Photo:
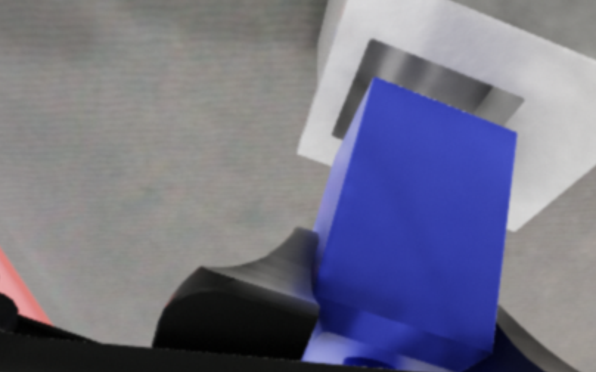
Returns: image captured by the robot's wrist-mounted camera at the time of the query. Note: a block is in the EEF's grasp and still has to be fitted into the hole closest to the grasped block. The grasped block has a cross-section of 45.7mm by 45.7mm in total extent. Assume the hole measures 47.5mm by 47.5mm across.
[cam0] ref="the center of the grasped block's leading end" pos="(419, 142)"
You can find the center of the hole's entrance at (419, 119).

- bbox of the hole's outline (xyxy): [330, 37, 526, 181]
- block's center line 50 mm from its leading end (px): (389, 281)
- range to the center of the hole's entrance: 18.5 cm
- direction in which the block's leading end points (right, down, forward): [0.22, -0.86, 0.46]
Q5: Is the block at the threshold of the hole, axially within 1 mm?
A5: no
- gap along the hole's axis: 3 mm
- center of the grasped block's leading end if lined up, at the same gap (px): (417, 127)
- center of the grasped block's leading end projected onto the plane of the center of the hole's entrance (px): (420, 134)
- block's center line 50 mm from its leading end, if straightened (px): (388, 280)
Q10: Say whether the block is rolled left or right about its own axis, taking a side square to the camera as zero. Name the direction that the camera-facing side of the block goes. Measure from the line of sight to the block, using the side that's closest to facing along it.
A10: right
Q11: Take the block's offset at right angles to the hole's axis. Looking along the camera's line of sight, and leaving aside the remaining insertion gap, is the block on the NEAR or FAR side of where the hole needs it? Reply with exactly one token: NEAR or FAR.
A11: FAR
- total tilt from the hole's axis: 1 degree
